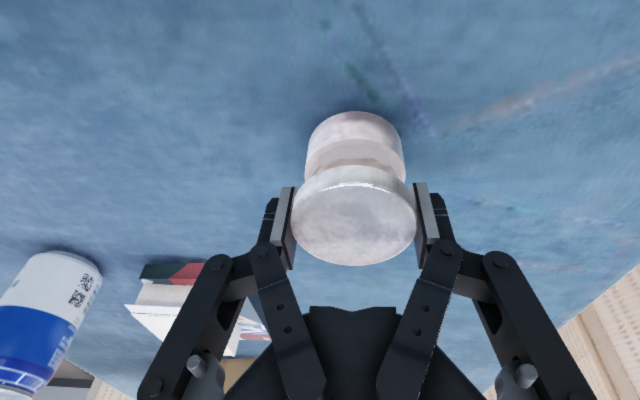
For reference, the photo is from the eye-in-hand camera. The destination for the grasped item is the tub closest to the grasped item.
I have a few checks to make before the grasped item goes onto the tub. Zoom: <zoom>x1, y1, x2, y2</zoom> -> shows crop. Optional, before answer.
<zoom>220, 70, 450, 300</zoom>
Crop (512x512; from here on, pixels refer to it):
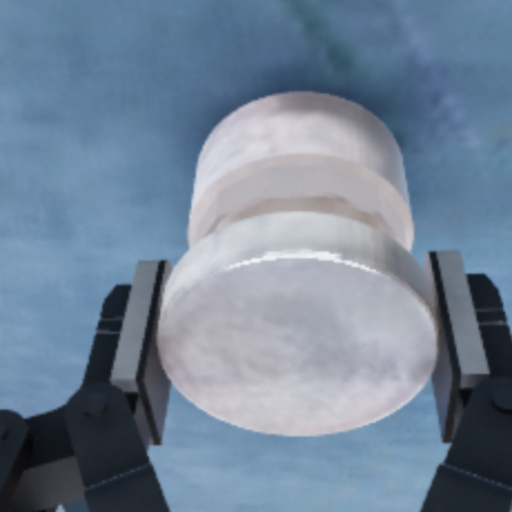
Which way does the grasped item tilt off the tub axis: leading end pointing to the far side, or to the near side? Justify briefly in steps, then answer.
Leading end at (296, 312)
10 mm back along its center line: (296, 347)
If it were straight, that would be at (296, 349)
The difference has a component of 1.7 px to the near side
At about 2.93 px/mm, that's 1.7 / 2.93 = 0.6 mm
Its back end leans asin(0.6 / 10) = 3° that way, so its leading end points to the far side
Answer: Far side
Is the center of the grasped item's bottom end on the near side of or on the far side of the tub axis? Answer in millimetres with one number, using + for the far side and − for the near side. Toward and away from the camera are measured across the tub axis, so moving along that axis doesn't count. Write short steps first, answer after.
Leading end at (296, 312), tub at (299, 271)
Gap along the axis ≈ 20.7 mm
Pushed straight on, it lands at (296, 245)
Its miss has a component of 25.2 px to the near side
Scale that way ≈ 2.91 px/mm
Offset = 25.2 / 2.91 = 8.7 mm
Answer: -8.7
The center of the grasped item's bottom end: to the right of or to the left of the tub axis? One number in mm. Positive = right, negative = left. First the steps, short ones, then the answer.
Leading end at (296, 312), tub at (299, 271)
Gap along the axis ≈ 20.7 mm
Pushed straight on, it lands at (296, 245)
Its miss has a component of 3.2 px left
Scale that way ≈ 4.18 px/mm
Offset = 3.2 / 4.18 = 0.8 mm
Answer: -0.8
